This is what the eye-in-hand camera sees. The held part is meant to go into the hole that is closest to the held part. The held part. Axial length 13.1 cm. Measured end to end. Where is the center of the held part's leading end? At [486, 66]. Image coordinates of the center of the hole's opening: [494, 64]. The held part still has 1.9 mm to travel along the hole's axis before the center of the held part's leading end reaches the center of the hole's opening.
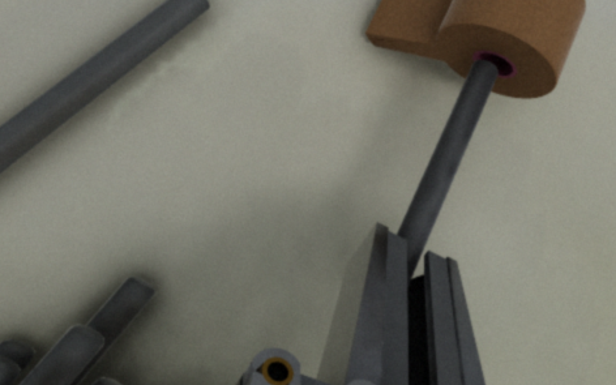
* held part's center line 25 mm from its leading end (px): [463, 119]
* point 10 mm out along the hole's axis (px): [485, 86]
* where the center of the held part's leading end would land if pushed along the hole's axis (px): [488, 62]
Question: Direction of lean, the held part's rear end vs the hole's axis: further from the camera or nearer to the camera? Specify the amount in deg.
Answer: 4° nearer
